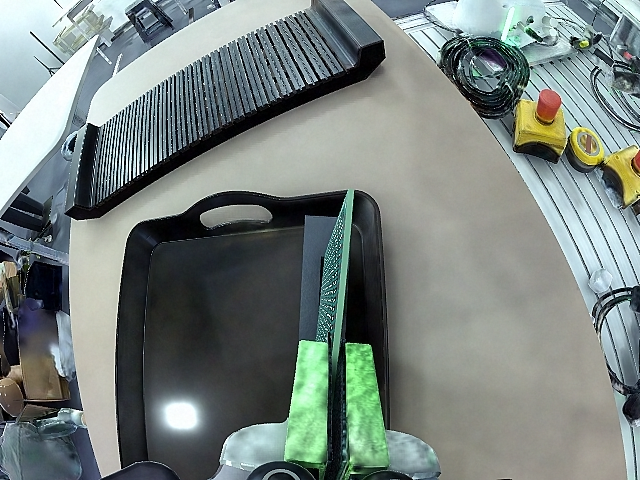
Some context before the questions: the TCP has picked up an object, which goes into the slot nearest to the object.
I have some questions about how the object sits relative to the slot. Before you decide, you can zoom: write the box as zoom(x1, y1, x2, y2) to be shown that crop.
zoom(210, 210, 440, 440)
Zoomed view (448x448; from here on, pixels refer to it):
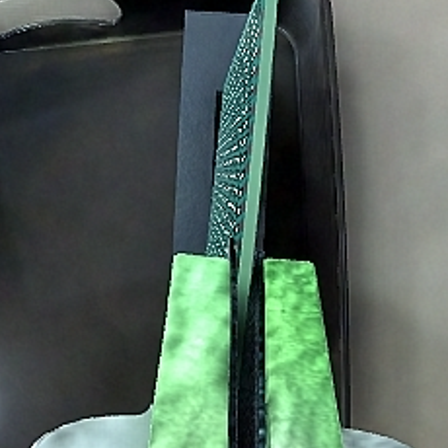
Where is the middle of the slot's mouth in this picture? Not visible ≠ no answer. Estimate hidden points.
(217, 217)
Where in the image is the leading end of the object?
(213, 209)
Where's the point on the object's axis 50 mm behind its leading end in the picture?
(220, 222)
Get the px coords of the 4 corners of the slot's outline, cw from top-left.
(216, 90), (229, 91), (218, 341), (204, 341)
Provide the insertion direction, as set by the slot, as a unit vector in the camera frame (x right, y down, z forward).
[-0.05, 0.20, 0.98]
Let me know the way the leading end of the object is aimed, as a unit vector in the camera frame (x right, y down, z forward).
[-0.04, 0.19, 0.98]
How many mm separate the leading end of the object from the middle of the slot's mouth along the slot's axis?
Can't tell exactly when looking along the axis: roughly 0 to 18 mm. A look from the side would settle it.
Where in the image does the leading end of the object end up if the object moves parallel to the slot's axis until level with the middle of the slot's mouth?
(213, 209)
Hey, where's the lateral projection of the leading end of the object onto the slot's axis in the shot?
(217, 217)
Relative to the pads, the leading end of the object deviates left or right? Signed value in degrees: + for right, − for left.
-1
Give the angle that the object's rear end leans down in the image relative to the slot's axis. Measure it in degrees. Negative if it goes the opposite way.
1
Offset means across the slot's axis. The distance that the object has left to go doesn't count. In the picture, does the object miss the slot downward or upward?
It misses upward in the picture.
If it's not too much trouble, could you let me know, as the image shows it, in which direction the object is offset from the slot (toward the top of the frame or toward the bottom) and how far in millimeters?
Toward the top of the frame, 2.6 mm
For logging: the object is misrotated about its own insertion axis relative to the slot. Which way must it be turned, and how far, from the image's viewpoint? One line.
counterclockwise 3 degrees
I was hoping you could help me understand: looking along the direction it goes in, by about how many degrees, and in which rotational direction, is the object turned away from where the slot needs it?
3° clockwise
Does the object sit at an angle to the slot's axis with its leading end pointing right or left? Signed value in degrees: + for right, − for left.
1
